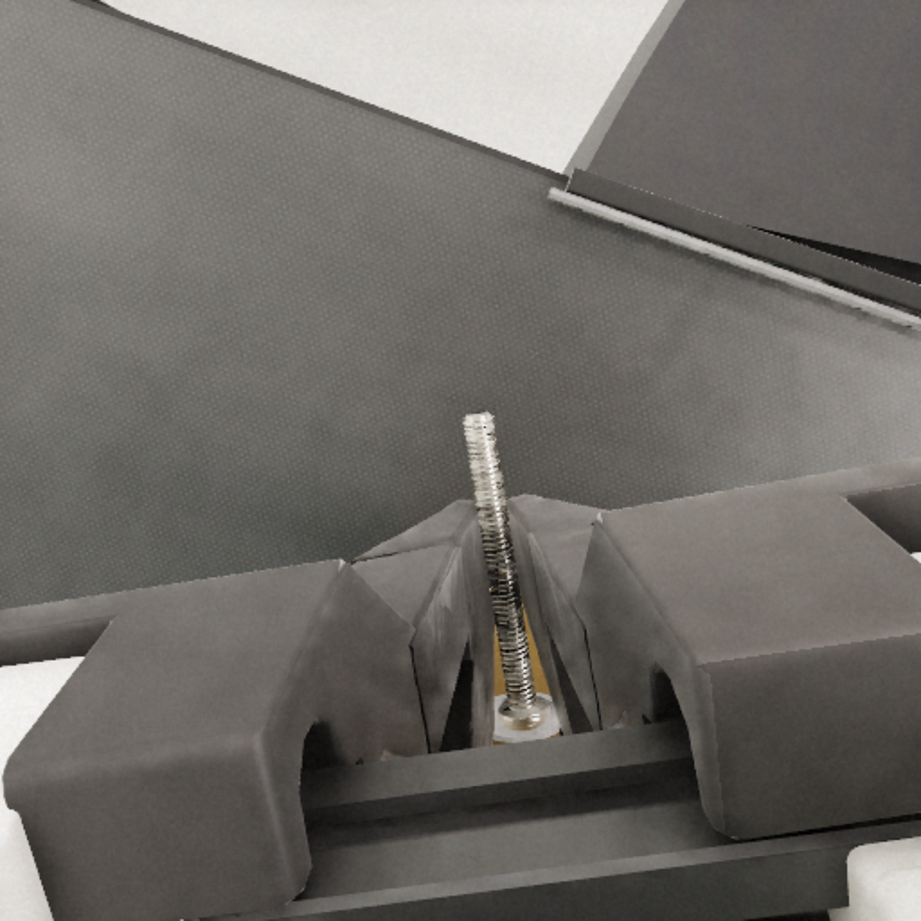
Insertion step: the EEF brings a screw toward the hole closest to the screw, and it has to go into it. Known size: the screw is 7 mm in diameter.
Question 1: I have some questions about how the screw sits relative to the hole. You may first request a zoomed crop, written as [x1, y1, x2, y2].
[360, 530, 710, 880]
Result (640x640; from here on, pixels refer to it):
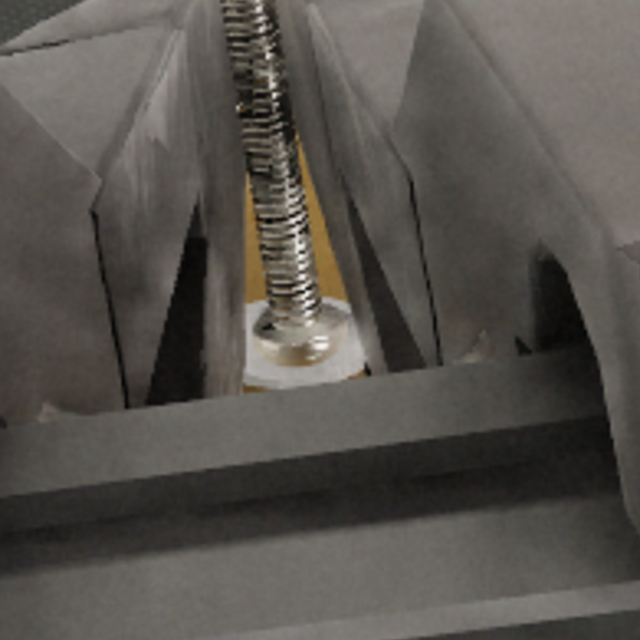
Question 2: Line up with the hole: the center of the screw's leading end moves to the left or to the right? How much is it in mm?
0.6 mm left
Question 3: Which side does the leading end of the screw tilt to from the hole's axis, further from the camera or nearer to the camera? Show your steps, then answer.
Leading end at [303, 356]
20 mm back along its center line: [262, 94]
If it were straight, that would be at [283, 100]
The difference has a component of 8.6 px further from the camera
At about 5.19 px/mm, that's 8.6 / 5.19 = 1.7 mm
Its back end leans asin(1.7 / 20) = 5° that way, so its leading end points nearer to the camera
Final answer: Nearer
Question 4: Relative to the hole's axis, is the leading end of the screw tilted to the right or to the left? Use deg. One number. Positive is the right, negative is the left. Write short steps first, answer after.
Leading end at [303, 356]
20 mm back along its center line: [262, 94]
If it were straight, that would be at [283, 100]
The difference has a component of 20.9 px to the left
At about 14.03 px/mm, that's 20.9 / 14.03 = 1.5 mm
Its back end leans asin(1.5 / 20) = 4° that way, so its leading end points to the right
Final answer: 4
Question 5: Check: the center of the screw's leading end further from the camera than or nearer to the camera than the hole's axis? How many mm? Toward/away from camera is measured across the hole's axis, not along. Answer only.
5.6 mm nearer
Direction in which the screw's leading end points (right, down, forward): [0.16, 0.98, 0.15]
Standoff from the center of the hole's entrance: 1.8 mm
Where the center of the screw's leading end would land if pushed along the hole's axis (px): [304, 377]
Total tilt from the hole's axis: 6°
